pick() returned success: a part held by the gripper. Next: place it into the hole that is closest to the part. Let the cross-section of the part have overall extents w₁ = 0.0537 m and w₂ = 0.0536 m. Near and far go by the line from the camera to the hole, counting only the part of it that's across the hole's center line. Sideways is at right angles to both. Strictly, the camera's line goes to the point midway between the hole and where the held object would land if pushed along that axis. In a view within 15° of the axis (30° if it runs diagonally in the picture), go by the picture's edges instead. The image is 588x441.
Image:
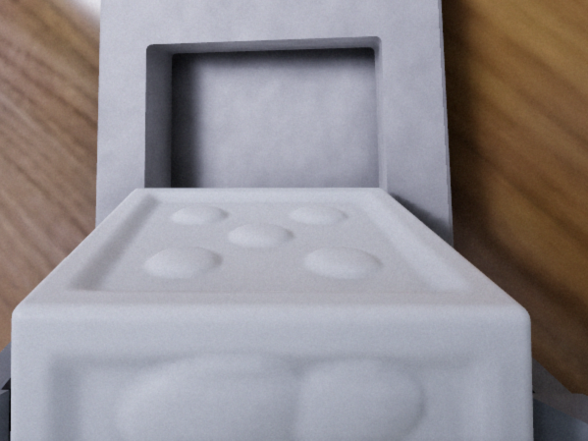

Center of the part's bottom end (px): [258, 313]
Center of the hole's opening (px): [259, 161]
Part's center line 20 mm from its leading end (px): [261, 372]
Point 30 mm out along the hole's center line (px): [232, 179]

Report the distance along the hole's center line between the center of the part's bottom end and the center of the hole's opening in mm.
Unclear when looking along the axis: roughly 0 to 10 mm. A look from the side would help.
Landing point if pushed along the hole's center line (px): [263, 300]

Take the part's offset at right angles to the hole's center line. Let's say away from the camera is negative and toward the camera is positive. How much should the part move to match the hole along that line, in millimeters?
+26.1 mm

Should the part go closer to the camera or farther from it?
Closer

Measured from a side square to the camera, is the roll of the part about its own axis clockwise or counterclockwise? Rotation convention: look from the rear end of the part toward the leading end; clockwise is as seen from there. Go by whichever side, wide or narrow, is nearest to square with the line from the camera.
Clockwise

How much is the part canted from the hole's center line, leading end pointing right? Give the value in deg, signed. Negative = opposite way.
-10.7

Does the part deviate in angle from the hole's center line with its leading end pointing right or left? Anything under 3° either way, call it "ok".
Left

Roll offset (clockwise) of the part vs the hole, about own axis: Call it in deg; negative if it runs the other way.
0.5
